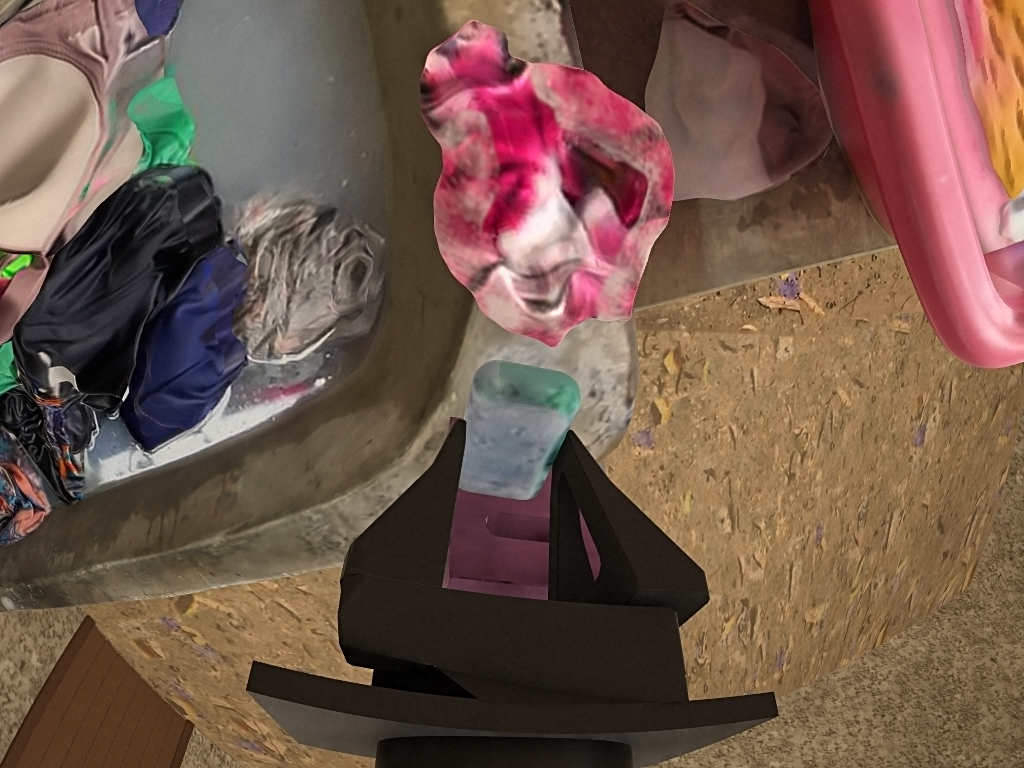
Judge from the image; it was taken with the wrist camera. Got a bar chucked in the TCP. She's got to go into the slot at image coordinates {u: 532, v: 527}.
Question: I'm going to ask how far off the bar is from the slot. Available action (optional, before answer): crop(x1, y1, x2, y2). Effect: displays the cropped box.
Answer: crop(340, 290, 630, 580)
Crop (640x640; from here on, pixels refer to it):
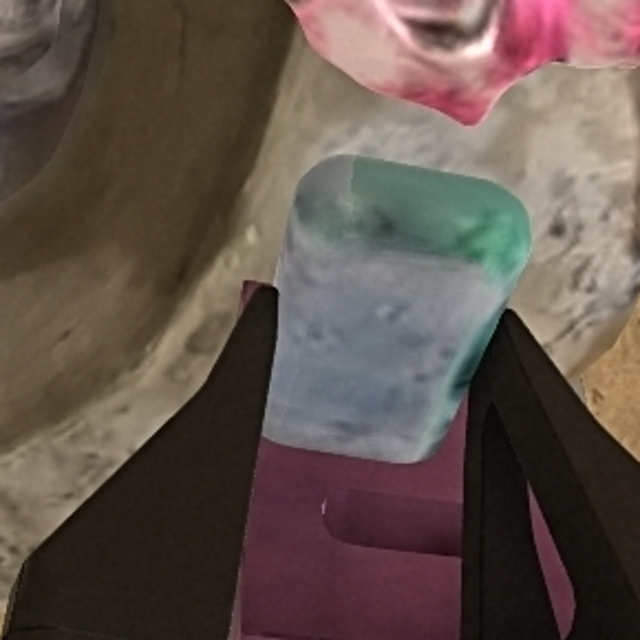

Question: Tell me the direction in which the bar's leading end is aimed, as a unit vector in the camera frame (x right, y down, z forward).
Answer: [-0.21, 0.69, 0.69]

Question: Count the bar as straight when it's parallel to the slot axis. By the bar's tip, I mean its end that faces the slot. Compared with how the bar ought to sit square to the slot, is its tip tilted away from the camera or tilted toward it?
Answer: Away from the camera

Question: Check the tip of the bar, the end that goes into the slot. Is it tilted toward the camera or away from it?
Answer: Away from it

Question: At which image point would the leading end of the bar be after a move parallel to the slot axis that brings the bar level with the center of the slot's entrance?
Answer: [323, 497]

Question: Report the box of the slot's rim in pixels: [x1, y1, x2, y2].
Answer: [321, 489, 525, 561]

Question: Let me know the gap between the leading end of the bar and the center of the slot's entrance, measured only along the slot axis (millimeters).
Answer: 13.9 mm

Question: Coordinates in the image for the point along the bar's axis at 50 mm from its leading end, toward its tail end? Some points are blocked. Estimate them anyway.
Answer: [405, 243]

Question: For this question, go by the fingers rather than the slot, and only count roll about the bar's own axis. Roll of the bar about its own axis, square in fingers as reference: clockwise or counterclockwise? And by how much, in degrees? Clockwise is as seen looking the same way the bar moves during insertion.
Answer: Clockwise, 1°

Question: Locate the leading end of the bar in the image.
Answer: [340, 434]

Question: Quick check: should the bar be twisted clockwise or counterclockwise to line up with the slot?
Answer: counterclockwise

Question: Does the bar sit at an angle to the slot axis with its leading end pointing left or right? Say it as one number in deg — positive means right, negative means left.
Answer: -4

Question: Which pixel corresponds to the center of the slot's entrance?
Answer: [424, 525]
